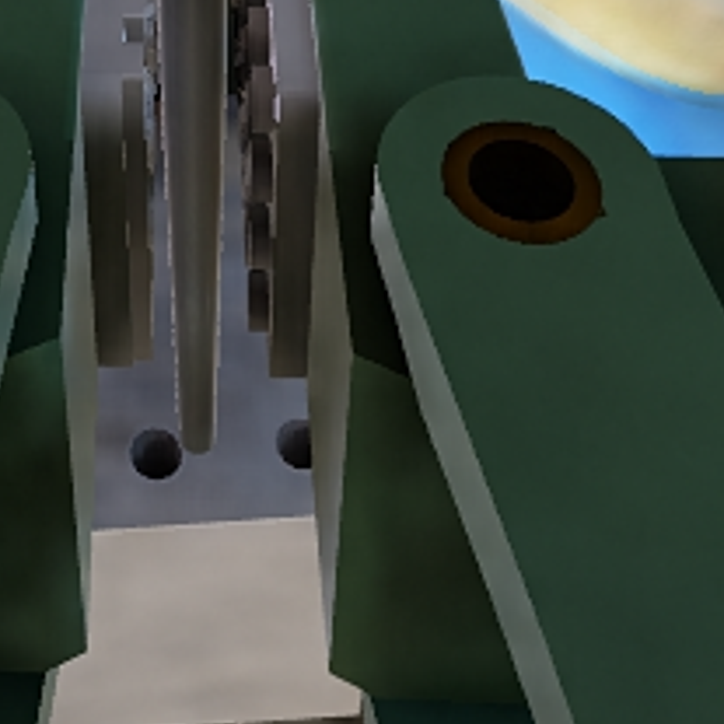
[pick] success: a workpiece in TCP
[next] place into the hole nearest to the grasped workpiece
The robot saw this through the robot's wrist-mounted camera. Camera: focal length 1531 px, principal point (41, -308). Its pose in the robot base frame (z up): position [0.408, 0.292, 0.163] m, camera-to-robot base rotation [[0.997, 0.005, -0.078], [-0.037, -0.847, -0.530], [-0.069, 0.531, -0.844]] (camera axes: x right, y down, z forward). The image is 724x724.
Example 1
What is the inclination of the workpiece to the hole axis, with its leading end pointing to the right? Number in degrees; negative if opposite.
1.4
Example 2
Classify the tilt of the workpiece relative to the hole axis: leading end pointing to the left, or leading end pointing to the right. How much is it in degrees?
1.4° right
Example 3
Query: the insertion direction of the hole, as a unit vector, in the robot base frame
[0.00, -1.00, 0.00]
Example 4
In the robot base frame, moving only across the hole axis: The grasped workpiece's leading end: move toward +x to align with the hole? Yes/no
No
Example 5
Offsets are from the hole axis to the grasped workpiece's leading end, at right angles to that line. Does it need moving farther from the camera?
Yes.
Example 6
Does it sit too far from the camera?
No.
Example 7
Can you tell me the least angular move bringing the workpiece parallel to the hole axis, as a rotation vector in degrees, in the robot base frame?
[11, 0, -1]
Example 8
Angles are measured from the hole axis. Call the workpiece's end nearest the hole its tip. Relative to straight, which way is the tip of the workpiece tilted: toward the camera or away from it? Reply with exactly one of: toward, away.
toward
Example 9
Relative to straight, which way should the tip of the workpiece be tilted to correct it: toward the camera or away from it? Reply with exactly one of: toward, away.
away
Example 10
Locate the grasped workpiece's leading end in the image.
(197, 445)
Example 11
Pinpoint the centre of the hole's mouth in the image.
(156, 453)
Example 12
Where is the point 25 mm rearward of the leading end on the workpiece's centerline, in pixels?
(195, 261)
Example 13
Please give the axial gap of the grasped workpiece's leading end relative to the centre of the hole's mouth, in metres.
0.0056
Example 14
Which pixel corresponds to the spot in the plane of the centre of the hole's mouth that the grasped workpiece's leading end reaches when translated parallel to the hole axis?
(196, 475)
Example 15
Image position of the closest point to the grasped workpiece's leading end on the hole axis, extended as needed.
(156, 424)
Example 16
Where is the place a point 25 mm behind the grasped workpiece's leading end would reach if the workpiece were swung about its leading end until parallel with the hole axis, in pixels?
(201, 298)
